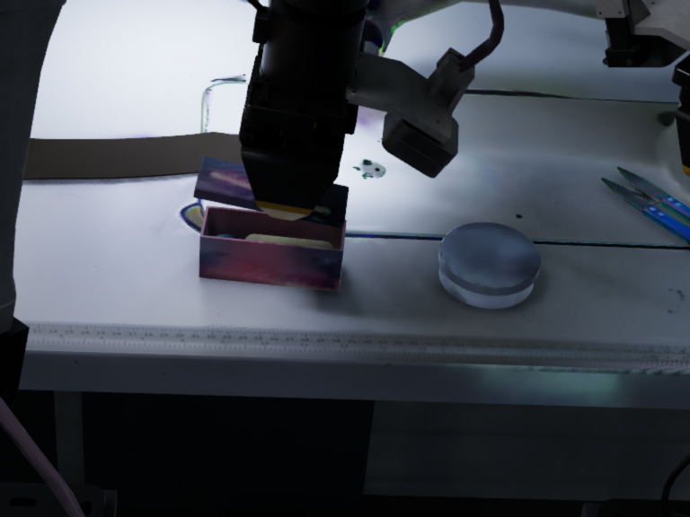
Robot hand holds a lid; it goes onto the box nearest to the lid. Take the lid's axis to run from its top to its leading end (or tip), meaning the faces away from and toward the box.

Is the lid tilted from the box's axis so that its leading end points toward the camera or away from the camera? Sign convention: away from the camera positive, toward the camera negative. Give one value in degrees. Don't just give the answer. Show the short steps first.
Leading end at [271, 196]
10 mm back along its center line: [273, 184]
If it were straight, that would be at [272, 184]
The difference has a component of 0.3 px away from the camera
At about 0.95 px/mm, that's 0.3 / 0.95 = 0.3 mm
Its top leans asin(0.3 / 10) = 2° that way, so its leading end points toward the camera
So: -2

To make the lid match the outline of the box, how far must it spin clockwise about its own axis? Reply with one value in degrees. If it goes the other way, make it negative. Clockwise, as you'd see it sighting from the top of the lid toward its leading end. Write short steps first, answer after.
Across its leading end, its midline runs from [197, 181] to [344, 211]
Matched to the box, that would run from [197, 181] to [345, 211]
So it's rolled about 1° clockwise
So: -1

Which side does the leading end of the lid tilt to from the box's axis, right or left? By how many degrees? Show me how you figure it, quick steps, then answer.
Leading end at [271, 196]
10 mm back along its center line: [273, 184]
If it were straight, that would be at [272, 184]
The difference has a component of 1.9 px right
At about 1.56 px/mm, that's 1.9 / 1.56 = 1.2 mm
Its top leans asin(1.2 / 10) = 7° that way, so its leading end points left
So: 7 degrees left

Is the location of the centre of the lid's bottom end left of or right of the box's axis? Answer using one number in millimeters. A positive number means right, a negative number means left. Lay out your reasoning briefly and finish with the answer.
Leading end at [271, 196], box at [273, 228]
Gap along the axis ≈ 26.9 mm
Pushed straight on, it lands at [269, 228]
Its miss has a component of 4.3 px left
Scale that way ≈ 1.52 px/mm
Offset = 4.3 / 1.52 = 2.8 mm
So: -2.8

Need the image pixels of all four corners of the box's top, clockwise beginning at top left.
[206, 206], [345, 220], [342, 251], [200, 236]

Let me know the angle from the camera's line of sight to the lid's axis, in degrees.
54

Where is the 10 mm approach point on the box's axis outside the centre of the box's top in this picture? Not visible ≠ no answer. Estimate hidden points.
[274, 216]
